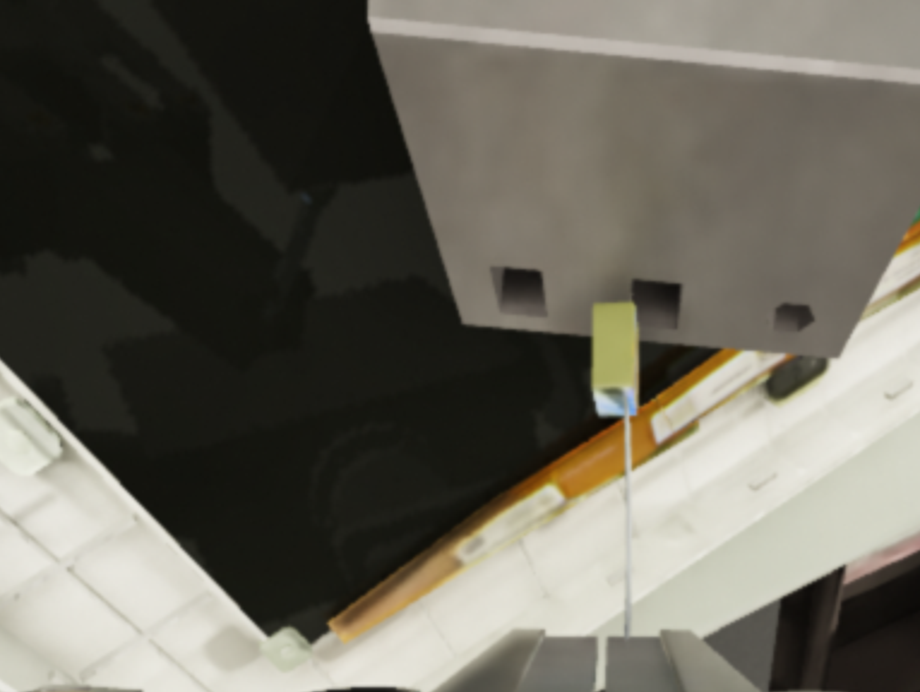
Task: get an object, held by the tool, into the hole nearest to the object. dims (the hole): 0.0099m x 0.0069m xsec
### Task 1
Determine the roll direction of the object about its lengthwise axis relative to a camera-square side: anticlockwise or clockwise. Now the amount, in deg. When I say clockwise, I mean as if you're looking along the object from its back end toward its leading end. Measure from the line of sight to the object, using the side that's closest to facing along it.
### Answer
6° anticlockwise

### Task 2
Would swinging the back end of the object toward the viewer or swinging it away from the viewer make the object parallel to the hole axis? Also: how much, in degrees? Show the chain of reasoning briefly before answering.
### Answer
If it were straight, the object would be seen about 59° from end-on
It's seen about 59° from end-on
Its back end leans 59 - 59 = 0°
Final answer: 0°

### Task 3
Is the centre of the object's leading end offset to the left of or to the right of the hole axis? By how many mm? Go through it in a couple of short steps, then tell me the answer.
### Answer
Leading end at (616, 318), hole at (655, 305)
Gap along the axis ≈ 2.3 mm
Pushed straight in, it lands at (618, 301)
Its miss has a component of 37.4 px to the left
Scale that way ≈ 7.25 px/mm
Offset = 37.4 / 7.25 = 5.2 mm
Final answer: 5.2 mm left

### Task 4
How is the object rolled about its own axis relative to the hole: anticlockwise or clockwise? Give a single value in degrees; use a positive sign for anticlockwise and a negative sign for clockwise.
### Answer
+6

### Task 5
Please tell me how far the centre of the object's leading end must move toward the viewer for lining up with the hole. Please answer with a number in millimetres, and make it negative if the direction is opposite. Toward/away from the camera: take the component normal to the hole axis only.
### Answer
0.0

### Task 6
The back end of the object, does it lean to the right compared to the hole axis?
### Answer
yes

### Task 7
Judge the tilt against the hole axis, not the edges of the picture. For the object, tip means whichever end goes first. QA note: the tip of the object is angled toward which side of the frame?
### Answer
Left
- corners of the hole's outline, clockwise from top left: (631, 279), (683, 283), (676, 329), (629, 325)
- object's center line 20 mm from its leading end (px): (615, 466)
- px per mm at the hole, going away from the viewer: 4.7
